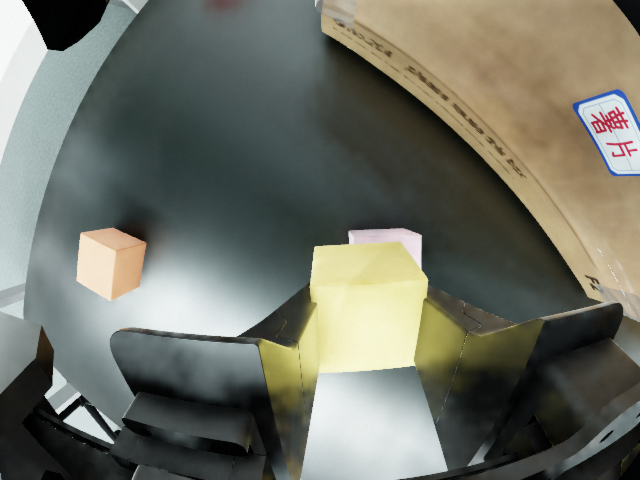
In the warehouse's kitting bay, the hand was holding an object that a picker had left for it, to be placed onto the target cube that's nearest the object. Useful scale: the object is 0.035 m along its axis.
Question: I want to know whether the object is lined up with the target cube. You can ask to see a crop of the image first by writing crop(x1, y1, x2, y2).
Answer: crop(250, 150, 520, 420)
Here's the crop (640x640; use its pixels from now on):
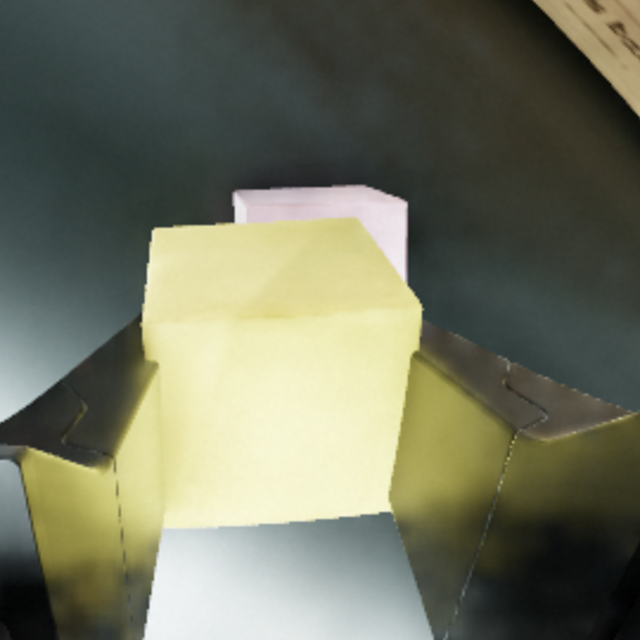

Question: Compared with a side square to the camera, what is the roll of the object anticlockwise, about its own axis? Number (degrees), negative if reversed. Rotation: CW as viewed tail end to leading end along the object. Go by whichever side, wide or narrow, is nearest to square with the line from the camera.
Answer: -10

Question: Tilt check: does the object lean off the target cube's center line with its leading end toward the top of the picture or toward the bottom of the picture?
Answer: Up

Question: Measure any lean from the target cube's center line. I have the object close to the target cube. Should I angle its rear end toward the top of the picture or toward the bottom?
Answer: Top

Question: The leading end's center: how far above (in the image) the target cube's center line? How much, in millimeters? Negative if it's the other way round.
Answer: 0

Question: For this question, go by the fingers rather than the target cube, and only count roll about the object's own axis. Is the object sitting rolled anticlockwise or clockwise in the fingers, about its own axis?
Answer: Anticlockwise

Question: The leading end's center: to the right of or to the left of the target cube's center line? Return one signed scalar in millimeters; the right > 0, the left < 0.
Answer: -18

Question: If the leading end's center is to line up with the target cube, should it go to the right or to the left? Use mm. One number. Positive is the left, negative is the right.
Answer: -18

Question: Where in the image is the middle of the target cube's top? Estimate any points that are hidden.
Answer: [329, 285]

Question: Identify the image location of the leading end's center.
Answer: [258, 313]

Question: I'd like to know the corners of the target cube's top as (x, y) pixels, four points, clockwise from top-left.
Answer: [245, 205], [408, 198], [404, 357], [248, 368]

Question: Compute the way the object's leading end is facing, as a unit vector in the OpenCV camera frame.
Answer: [0.03, -0.31, 0.95]

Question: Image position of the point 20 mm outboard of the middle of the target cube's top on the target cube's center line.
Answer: [352, 310]

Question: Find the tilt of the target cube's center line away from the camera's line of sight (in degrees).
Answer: 18

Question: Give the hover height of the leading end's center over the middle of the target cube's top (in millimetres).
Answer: 22

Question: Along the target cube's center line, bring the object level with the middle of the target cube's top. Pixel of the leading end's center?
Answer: [247, 284]
